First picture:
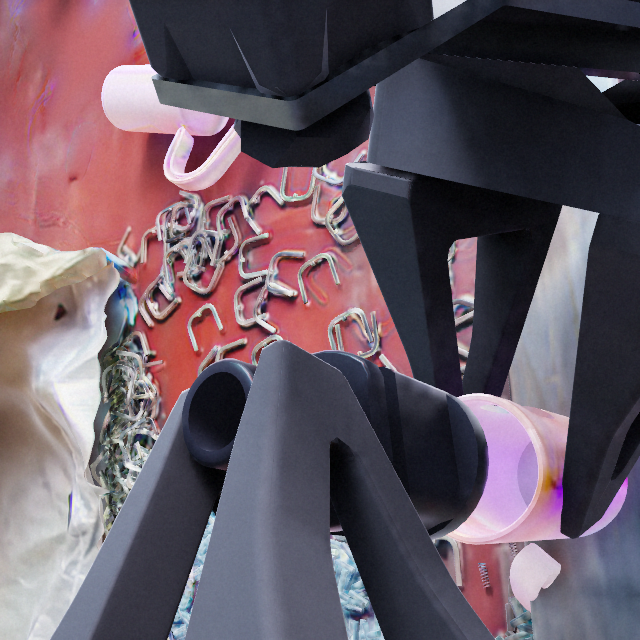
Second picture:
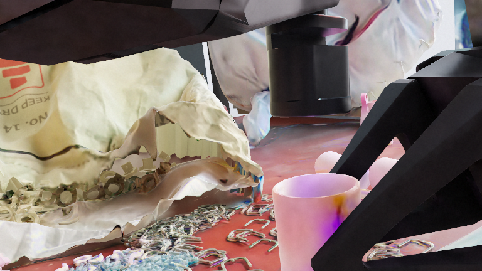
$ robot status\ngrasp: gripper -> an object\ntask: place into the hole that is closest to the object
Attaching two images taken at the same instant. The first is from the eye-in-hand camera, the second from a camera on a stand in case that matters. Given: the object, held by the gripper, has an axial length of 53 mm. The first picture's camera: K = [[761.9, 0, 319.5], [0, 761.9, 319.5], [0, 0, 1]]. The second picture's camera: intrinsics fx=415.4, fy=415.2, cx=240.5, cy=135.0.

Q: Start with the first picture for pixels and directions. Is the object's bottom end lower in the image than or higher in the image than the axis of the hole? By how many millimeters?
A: Lower, 0.3 mm

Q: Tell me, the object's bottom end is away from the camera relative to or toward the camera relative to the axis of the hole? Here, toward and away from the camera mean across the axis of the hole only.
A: Toward

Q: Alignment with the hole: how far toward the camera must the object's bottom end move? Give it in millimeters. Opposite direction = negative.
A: -2.2

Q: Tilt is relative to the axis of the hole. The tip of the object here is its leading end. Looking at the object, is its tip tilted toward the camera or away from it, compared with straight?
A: toward

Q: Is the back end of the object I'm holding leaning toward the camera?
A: No.

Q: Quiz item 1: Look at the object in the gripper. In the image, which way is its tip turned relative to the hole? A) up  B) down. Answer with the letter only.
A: B
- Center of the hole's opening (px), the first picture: (472, 467)
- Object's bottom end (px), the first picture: (421, 463)
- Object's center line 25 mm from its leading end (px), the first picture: (341, 442)
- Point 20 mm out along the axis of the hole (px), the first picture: (426, 462)
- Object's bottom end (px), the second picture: (310, 114)
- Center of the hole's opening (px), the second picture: (315, 184)
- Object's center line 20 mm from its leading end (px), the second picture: (307, 55)
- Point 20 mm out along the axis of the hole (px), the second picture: (309, 129)
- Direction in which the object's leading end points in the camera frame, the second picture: [0.07, 0.99, 0.10]
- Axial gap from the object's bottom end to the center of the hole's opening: 25.7 mm
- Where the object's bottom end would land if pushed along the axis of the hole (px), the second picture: (317, 186)
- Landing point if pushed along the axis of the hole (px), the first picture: (482, 469)

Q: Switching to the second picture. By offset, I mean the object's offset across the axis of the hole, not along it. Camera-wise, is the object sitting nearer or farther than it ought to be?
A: nearer
